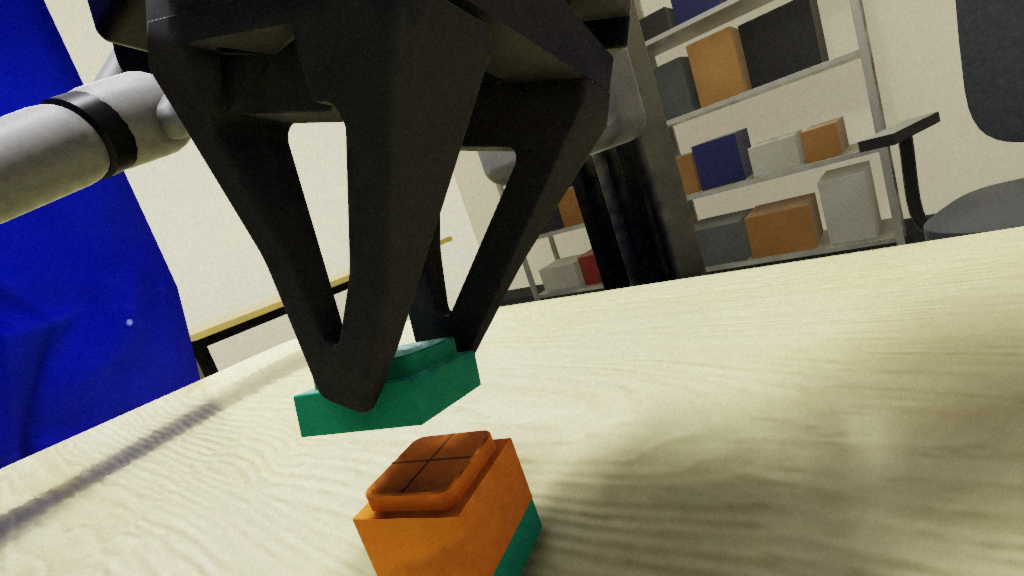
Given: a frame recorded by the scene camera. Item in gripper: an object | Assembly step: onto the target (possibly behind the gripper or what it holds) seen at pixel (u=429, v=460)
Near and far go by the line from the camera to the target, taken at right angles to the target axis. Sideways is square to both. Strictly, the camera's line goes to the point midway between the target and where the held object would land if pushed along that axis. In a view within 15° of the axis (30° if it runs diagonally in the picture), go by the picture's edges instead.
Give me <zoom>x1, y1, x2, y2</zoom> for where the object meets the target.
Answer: <zoom>190, 246, 520, 576</zoom>
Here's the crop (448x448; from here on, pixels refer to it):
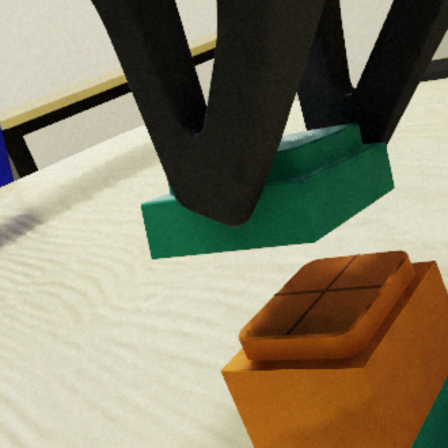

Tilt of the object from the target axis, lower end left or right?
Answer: left

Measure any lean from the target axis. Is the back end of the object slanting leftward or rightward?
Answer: It slants rightward.

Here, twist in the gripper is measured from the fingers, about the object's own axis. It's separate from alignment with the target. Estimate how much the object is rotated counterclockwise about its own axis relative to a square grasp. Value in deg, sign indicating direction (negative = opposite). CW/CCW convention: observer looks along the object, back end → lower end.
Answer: 12.4

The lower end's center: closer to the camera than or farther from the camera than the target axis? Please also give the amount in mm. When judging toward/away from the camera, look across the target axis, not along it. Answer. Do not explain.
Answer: closer, 4.1 mm

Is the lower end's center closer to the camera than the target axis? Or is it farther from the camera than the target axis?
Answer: closer

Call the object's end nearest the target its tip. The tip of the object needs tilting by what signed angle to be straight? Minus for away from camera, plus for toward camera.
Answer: -6.7°

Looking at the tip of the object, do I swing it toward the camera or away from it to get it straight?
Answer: Away

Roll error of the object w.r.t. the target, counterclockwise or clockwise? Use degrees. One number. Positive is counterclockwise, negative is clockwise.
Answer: 6.4

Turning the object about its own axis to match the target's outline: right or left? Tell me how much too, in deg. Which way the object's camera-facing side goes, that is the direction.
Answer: left, 6.4 degrees

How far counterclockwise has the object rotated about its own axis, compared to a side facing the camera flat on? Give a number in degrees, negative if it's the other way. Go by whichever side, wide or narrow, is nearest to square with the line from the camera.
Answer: -34.8
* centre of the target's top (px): [325, 290]
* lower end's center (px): [282, 221]
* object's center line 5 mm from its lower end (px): [277, 194]
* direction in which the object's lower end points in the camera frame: [0.20, 0.98, 0.01]
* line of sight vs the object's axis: 78.7 degrees
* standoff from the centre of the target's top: 17.5 mm
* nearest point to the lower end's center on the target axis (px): [292, 209]
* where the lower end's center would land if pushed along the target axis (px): [316, 305]
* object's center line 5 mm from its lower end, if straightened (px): [272, 196]
